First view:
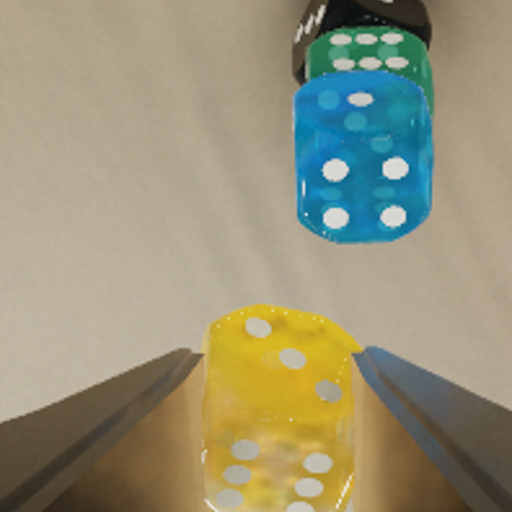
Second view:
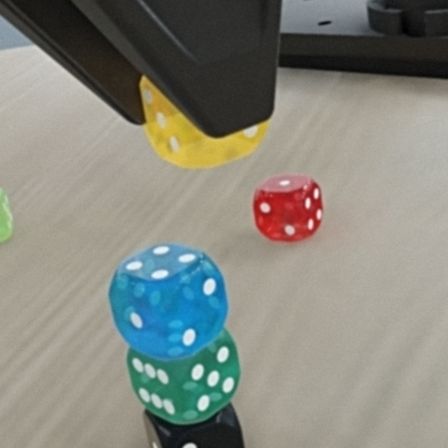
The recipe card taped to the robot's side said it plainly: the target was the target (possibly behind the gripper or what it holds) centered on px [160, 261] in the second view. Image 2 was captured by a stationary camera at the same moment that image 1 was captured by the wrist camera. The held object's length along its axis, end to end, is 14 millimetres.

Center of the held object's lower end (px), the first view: (273, 359)
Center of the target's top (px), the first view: (365, 194)
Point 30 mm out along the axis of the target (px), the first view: (395, 412)
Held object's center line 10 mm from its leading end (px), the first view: (273, 443)
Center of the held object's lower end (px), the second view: (210, 151)
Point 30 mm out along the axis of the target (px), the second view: (123, 79)
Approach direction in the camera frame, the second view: [0.20, 0.91, 0.36]
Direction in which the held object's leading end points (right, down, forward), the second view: [0.18, 0.91, 0.36]
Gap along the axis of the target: 17.9 mm
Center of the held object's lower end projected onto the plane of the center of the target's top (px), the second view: (228, 260)
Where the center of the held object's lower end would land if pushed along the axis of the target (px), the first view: (271, 239)
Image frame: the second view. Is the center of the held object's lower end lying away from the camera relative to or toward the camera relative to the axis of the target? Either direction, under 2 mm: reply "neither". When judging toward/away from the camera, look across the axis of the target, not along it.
Toward
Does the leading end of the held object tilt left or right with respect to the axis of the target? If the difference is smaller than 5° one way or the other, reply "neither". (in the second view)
neither
